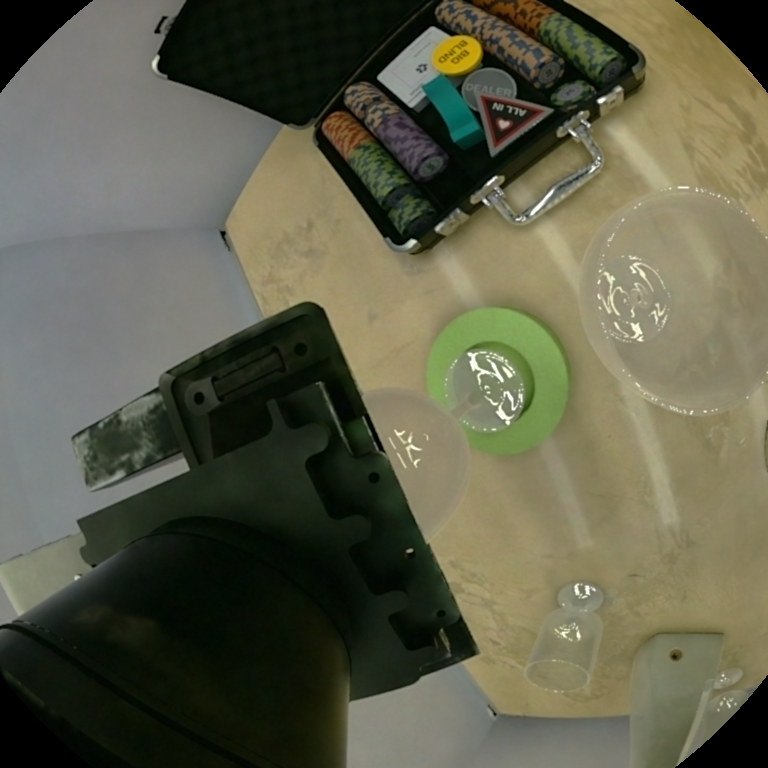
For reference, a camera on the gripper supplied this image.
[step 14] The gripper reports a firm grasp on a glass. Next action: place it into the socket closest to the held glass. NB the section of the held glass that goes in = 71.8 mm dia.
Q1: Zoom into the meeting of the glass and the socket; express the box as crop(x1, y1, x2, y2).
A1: crop(330, 260, 600, 530)
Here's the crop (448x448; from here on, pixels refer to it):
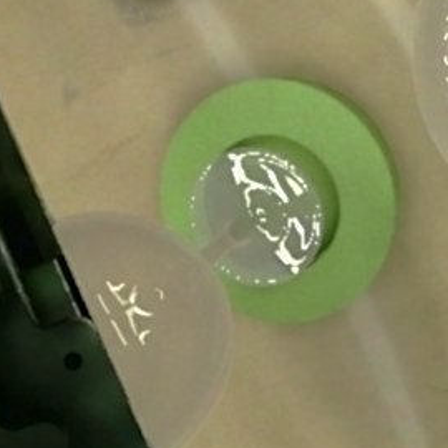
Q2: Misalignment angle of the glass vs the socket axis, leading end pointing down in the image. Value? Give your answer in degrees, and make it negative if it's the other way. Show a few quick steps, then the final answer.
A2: Leading end at (254, 217)
50 mm back along its center line: (217, 249)
If it were straight, that would be at (215, 247)
The difference has a component of 1.0 px down in the image
At about 2.2 px/mm, that's 1.0 / 2.2 = 0.5 mm
Its tail end leans asin(0.5 / 50) = 1° that way, so its leading end points up in the image
Answer: -1
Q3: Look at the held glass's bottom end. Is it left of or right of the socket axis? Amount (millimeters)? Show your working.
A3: Leading end at (254, 217), socket at (269, 207)
Gap along the axis ≈ 7.1 mm
Pushed straight in, it lands at (259, 214)
Its miss has a component of 9.5 px left
Scale that way ≈ 1.85 px/mm
Offset = 9.5 / 1.85 = 5.1 mm
Answer: Left, 5.1 mm
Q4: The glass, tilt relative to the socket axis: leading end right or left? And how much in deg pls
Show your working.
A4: Leading end at (254, 217)
50 mm back along its center line: (217, 249)
If it were straight, that would be at (215, 247)
The difference has a component of 2.6 px right
At about 2.19 px/mm, that's 2.6 / 2.19 = 1.2 mm
Its tail end leans asin(1.2 / 50) = 1° that way, so its leading end points left
Answer: Left, 1°
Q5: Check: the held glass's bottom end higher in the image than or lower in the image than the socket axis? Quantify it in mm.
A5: Lower, 4.7 mm
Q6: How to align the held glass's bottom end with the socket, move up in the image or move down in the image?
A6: Up
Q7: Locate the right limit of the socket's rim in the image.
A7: (339, 220)
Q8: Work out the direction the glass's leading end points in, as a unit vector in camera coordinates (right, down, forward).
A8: [0.57, -0.25, 0.78]
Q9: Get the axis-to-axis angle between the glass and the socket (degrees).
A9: 1°
